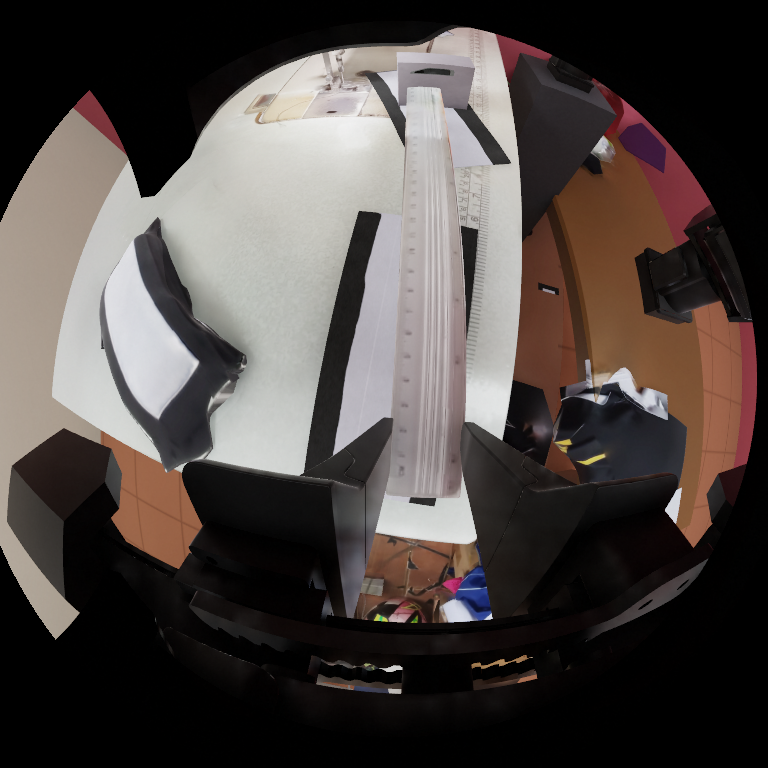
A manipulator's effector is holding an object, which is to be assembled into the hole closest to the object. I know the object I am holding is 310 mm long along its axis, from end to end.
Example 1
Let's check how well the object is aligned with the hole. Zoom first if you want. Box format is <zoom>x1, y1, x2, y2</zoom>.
<zoom>360, 50, 480, 170</zoom>
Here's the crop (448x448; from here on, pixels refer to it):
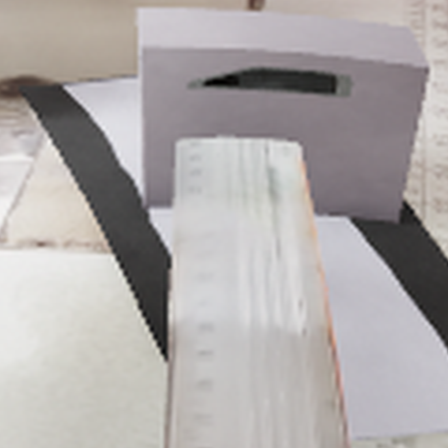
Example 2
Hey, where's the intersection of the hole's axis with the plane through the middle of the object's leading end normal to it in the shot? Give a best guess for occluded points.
(282, 126)
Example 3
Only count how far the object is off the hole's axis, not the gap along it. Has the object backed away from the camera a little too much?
Yes
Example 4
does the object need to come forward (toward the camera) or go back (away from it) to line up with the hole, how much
forward, 3 mm
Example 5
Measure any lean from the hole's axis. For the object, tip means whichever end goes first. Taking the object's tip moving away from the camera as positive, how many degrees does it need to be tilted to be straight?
-6.7°
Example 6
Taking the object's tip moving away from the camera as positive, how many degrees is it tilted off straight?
6.7°
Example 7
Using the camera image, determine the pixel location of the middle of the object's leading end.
(237, 141)
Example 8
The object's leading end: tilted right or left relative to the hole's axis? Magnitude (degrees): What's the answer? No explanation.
1.3° right
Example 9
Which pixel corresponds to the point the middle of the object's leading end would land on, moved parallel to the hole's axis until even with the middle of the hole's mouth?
(229, 92)
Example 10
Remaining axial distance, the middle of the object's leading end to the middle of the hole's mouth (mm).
Unclear at this size: probably 1 to 35 mm. A closer look would help.
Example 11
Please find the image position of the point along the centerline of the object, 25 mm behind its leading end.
(241, 177)
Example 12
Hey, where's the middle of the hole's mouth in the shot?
(270, 79)
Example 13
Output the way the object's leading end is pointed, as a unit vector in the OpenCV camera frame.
[0.06, -0.99, 0.15]
